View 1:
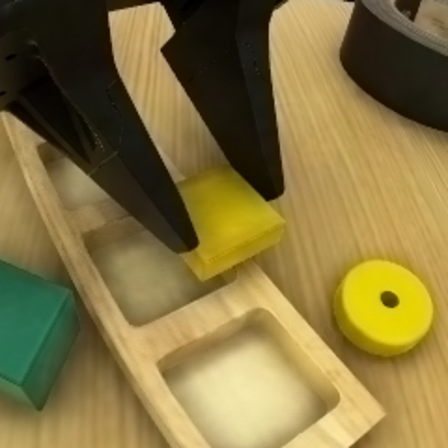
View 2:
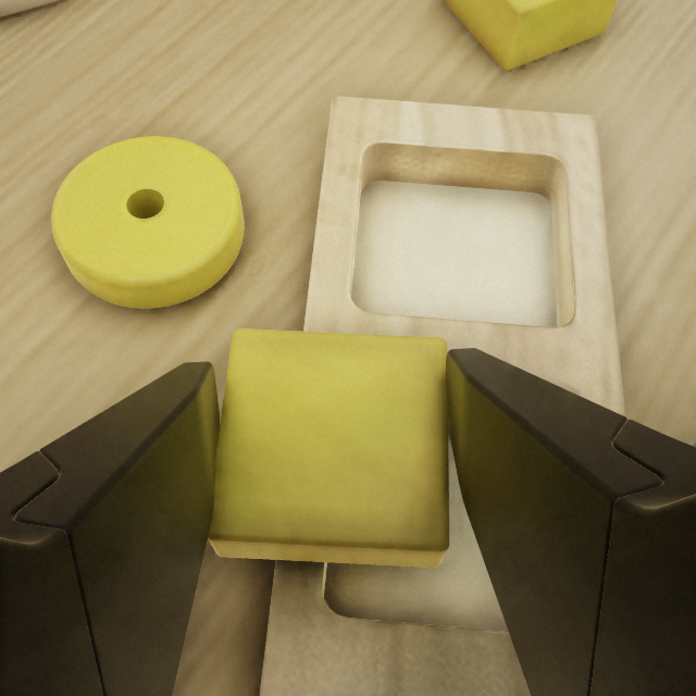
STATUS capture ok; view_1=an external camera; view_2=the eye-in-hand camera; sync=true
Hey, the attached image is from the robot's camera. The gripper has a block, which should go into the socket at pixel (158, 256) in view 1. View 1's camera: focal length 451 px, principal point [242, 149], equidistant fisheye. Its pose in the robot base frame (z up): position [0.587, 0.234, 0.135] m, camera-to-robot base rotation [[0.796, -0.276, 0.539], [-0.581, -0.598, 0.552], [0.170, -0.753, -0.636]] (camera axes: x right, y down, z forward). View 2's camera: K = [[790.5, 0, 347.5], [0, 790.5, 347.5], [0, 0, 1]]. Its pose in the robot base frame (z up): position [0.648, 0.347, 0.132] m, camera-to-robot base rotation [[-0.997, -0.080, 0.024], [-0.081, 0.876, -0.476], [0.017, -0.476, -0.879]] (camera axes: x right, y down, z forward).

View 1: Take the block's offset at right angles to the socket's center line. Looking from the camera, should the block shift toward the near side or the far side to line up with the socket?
Near side

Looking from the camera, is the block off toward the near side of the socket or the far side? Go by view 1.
Far side

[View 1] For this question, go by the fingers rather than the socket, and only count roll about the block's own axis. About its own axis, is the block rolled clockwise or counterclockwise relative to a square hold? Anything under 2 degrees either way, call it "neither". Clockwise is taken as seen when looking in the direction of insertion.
Clockwise
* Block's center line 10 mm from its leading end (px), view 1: [218, 208]
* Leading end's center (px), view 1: [213, 228]
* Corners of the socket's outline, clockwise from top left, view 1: [78, 234], [179, 196], [242, 277], [132, 330]
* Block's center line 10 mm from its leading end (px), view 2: [333, 432]

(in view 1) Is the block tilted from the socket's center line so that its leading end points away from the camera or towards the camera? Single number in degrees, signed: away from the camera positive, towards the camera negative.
-1
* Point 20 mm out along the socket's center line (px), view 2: [481, 446]
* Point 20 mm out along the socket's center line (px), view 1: [160, 217]
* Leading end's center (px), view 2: [334, 457]
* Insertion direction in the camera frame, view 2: [-0.02, 0.48, 0.88]
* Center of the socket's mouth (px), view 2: [460, 493]

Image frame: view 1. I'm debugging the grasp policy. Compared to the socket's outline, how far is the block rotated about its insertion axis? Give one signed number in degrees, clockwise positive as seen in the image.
-2°

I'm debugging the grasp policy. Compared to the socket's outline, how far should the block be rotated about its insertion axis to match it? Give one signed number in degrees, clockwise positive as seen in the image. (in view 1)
2°
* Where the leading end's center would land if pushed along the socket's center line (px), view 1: [211, 239]

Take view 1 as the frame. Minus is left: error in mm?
16.8 mm

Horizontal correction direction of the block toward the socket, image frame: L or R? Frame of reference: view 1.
L
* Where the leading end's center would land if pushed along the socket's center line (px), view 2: [334, 470]
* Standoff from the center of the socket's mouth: 5.8 mm
